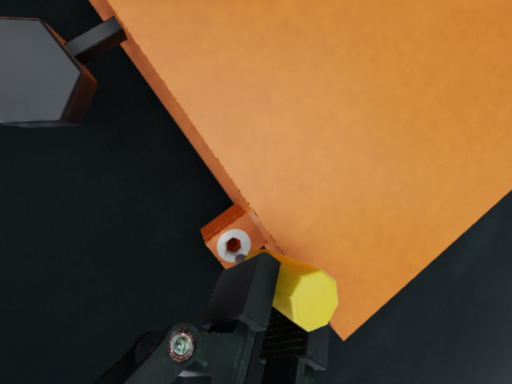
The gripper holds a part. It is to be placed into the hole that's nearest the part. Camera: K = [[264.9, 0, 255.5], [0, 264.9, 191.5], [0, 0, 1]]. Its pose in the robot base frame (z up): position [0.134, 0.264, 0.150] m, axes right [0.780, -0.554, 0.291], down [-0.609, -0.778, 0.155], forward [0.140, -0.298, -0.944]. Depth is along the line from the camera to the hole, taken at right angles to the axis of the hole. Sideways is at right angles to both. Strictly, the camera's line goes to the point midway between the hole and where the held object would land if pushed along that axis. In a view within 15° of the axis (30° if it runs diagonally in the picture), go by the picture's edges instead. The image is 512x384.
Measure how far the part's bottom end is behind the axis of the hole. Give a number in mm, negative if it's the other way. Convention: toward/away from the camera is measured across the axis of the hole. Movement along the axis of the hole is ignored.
4.7
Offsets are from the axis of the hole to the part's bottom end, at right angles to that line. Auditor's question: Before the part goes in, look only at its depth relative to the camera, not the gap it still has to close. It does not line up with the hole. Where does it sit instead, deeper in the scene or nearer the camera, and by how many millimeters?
Deeper in the scene, 4.7 mm
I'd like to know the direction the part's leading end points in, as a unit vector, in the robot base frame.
[-0.21, -0.08, -0.97]
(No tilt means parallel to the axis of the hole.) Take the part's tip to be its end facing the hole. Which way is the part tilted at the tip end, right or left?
Left
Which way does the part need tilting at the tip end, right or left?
Right
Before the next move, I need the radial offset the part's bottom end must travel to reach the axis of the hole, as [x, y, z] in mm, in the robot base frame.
[2.0, 4.5, 0.0]
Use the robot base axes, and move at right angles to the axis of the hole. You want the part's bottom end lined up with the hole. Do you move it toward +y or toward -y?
+y
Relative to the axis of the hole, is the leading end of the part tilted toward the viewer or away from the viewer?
Away
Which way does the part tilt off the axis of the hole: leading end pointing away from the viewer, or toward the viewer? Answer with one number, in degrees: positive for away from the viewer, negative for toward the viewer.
6
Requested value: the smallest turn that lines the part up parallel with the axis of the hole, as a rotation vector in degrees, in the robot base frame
[5, -12, 0]
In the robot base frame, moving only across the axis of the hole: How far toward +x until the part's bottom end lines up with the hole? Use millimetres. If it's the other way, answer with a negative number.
2.0
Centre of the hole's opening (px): (234, 245)
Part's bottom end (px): (237, 257)
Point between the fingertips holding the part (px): (276, 286)
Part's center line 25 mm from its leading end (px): (262, 271)
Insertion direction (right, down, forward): [-0.29, -0.15, 0.94]
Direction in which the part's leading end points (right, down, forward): [-0.40, 0.04, 0.91]
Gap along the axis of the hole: 2.0 mm
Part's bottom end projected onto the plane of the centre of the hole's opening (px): (236, 256)
